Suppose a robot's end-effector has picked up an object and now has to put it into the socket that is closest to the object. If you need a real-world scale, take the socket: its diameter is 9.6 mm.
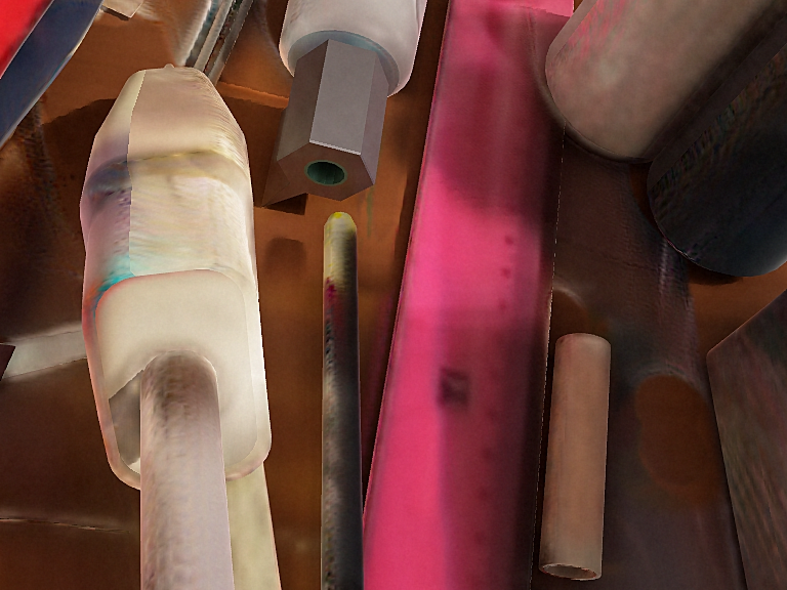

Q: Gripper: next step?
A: Tilt the object's tail end 7 deg left and 10 deg away from the camera, pivoting on its leading end. Shift the object 0.0055 m left and 0.0077 m toward the camera. Then push it straight in.
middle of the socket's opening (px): (325, 173)
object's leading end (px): (340, 219)
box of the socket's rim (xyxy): [307, 161, 344, 184]
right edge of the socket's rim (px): (344, 176)
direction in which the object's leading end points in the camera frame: [-0.04, -0.80, 0.60]
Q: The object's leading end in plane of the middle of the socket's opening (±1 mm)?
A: no
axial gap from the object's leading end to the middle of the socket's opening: 0.0080 m
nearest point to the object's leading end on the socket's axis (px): (321, 199)
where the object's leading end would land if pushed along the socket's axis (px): (344, 193)
